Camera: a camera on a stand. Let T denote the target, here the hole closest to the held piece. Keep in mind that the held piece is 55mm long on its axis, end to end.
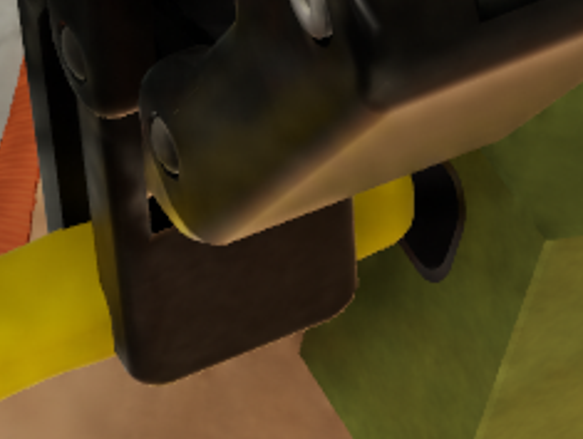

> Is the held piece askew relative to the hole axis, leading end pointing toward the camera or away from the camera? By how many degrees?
11° toward
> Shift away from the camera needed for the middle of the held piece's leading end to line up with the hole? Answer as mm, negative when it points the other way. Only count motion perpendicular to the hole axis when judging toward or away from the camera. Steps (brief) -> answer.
Leading end at (399, 172), hole at (422, 200)
Gap along the axis ≈ 3.7 mm
Pushed straight in, it lands at (433, 168)
Its miss has a component of 15.4 px toward the camera
Scale that way ≈ 5.33 px/mm
Offset = 15.4 / 5.33 = 2.9 mm
=> 2.9
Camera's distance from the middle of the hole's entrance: 33.8 cm
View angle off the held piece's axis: 72°
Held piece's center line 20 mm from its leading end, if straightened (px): (206, 198)
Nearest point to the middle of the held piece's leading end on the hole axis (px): (388, 205)
